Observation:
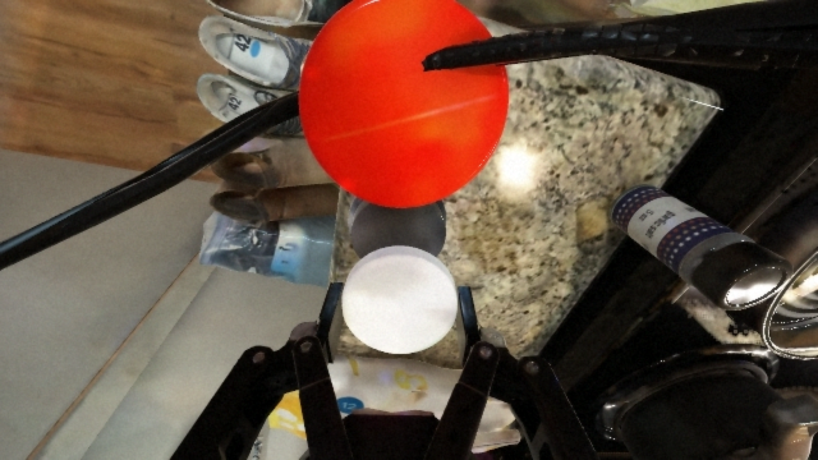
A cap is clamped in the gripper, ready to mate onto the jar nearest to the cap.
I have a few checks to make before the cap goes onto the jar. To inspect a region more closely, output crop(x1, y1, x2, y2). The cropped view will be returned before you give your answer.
crop(290, 130, 520, 360)
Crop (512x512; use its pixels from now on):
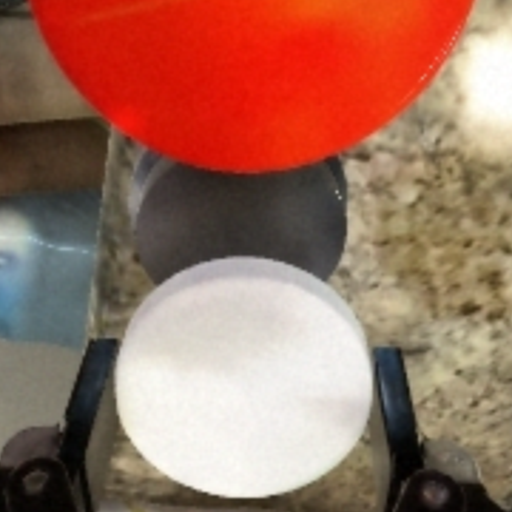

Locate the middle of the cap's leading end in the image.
(244, 370)

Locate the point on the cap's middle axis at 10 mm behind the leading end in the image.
(243, 393)

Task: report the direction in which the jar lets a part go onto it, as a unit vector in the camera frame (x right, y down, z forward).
[-0.08, -0.55, 0.83]

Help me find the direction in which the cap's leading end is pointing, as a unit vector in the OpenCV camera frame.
[0.01, -0.37, 0.93]

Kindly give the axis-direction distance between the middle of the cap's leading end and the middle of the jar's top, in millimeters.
23.3 mm

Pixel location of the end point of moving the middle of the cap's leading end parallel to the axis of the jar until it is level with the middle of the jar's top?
(240, 312)

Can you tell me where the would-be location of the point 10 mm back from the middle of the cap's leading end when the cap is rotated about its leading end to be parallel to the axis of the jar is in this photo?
(247, 399)

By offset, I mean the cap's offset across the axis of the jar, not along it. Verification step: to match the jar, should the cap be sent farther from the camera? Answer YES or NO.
NO

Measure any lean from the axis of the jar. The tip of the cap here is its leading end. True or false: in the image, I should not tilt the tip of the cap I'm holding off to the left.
False

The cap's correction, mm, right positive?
2.5 mm

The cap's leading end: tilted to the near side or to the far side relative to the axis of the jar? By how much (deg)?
far side, 12 degrees

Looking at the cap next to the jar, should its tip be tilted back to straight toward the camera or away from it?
Its tip should be tilted back toward the camera.
